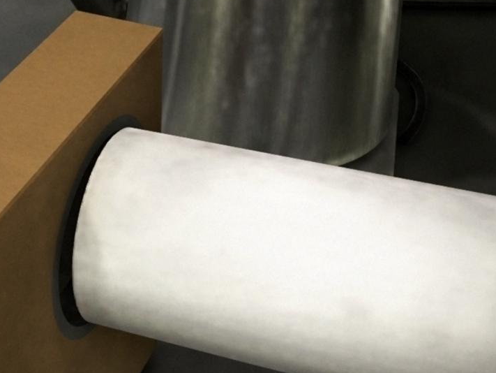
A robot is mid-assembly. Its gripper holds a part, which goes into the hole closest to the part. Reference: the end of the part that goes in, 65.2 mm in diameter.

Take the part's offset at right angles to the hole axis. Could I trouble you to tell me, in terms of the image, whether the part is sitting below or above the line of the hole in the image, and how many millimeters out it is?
Above, 1.6 mm

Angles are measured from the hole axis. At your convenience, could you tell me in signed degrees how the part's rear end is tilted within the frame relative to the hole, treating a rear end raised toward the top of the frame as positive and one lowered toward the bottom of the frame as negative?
+3°

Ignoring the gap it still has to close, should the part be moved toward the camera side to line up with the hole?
No

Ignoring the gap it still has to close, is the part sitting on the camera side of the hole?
Yes

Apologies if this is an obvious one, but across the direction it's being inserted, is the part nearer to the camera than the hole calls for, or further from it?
nearer
